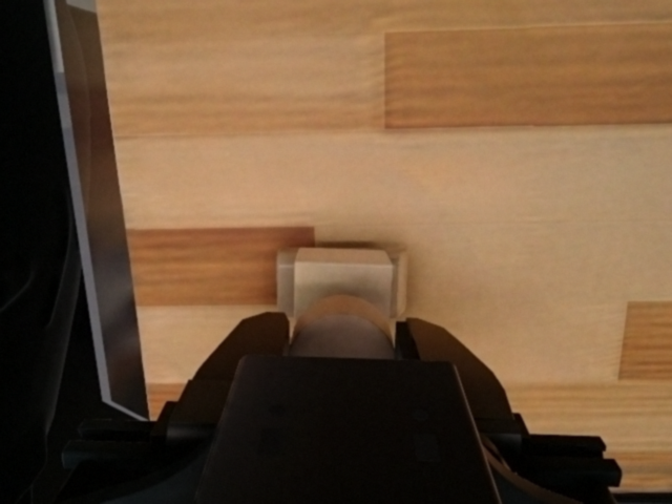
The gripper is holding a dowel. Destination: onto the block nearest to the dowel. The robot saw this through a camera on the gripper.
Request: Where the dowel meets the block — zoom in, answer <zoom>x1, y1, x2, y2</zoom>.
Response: <zoom>240, 220, 420, 400</zoom>
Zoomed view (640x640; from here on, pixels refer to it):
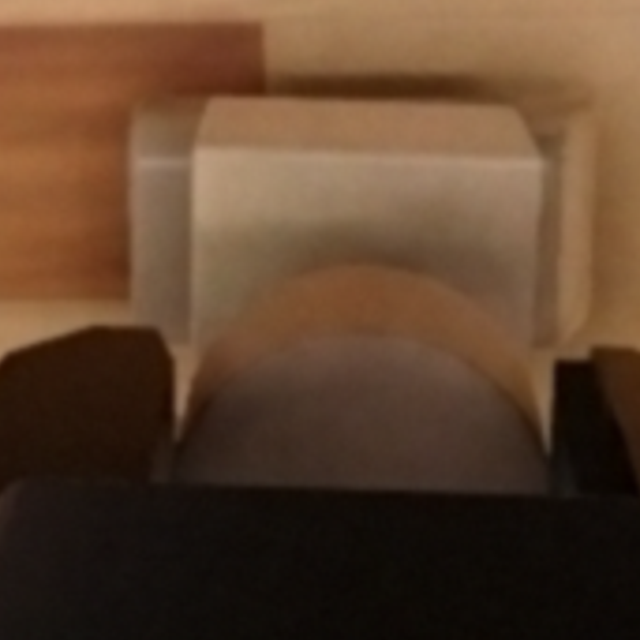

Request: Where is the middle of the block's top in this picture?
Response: (362, 318)

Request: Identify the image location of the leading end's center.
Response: (361, 431)

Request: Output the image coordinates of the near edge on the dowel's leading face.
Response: (370, 262)

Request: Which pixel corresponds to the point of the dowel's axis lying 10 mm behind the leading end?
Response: (361, 486)

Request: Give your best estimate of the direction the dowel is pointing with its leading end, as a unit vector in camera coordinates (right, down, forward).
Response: [0.01, -0.24, 0.97]

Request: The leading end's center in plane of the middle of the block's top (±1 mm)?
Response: no

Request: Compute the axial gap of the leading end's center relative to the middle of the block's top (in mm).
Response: 17.5 mm

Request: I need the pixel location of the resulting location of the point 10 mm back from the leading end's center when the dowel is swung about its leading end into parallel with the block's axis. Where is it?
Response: (358, 491)

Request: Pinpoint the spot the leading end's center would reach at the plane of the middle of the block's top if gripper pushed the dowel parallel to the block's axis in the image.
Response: (366, 342)

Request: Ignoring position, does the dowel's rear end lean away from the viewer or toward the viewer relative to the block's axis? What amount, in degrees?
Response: toward, 2°

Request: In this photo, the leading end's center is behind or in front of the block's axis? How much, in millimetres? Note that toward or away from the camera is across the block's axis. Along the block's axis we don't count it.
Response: behind, 2.2 mm

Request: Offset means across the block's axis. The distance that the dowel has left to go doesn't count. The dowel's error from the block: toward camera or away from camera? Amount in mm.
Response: Away from camera, 2.2 mm.

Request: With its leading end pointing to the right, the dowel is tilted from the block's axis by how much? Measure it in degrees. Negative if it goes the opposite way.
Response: -1
